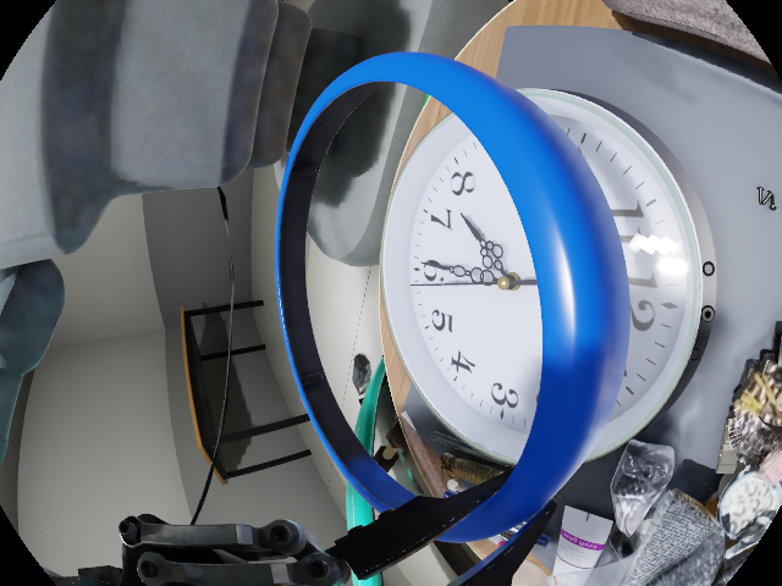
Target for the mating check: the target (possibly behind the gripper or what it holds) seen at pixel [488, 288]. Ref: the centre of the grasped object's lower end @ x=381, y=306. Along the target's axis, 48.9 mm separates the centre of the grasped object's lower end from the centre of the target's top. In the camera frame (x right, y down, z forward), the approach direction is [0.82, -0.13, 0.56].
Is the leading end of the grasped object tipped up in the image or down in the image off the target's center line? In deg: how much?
0.0°
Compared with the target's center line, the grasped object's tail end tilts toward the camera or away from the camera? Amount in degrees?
Toward, 0.1°
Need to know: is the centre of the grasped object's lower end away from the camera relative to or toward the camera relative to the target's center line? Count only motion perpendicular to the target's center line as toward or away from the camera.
Away
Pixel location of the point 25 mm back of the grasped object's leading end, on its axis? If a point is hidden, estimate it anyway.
x=340, y=313
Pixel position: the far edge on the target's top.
x=382, y=307
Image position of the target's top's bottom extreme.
x=510, y=464
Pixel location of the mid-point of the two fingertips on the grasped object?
x=538, y=484
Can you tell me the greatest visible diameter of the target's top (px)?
382 px
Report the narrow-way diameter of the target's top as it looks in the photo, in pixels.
318 px
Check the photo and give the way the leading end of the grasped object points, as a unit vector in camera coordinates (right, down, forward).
[0.82, -0.13, 0.56]
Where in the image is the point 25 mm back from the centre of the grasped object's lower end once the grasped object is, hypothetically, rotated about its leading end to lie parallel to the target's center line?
x=340, y=313
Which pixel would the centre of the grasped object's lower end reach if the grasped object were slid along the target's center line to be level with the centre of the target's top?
x=445, y=294
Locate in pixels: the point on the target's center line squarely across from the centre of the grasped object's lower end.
x=422, y=301
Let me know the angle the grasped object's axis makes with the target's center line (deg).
0.1°
